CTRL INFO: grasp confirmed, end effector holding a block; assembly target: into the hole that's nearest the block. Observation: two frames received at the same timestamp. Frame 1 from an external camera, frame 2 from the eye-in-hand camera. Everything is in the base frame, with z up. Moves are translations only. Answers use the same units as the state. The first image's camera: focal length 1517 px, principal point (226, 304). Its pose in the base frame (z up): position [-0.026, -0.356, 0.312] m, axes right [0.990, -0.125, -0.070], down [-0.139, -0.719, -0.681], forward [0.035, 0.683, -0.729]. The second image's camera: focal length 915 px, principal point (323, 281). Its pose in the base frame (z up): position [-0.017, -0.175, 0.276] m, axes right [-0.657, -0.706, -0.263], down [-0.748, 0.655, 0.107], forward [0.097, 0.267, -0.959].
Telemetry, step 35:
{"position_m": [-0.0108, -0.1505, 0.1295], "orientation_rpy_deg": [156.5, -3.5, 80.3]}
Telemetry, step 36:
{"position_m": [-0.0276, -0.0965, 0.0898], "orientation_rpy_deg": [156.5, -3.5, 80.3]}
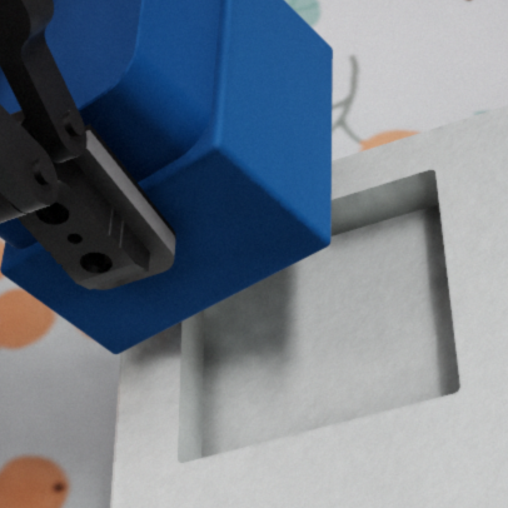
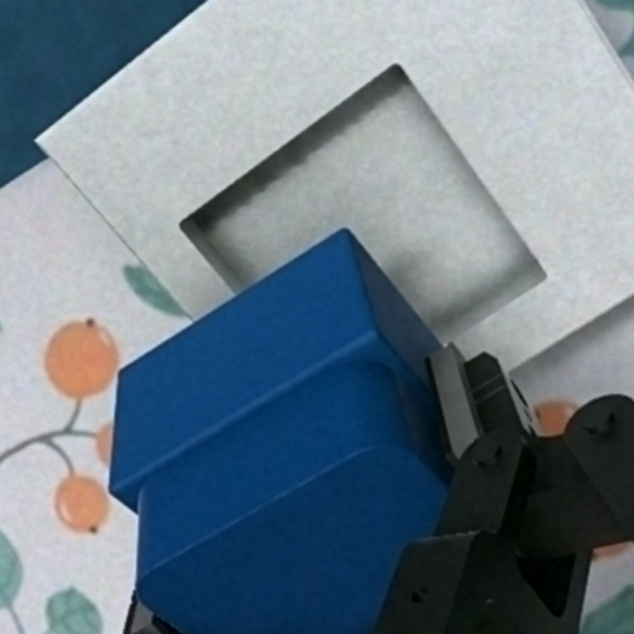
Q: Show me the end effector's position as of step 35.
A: [-0.0108, -0.1505, 0.1295]
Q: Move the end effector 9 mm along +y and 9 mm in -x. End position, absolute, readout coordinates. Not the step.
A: [-0.0366, -0.0875, 0.0898]
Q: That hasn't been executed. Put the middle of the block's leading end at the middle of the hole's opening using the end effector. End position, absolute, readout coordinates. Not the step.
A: [-0.0131, -0.1260, 0.0805]
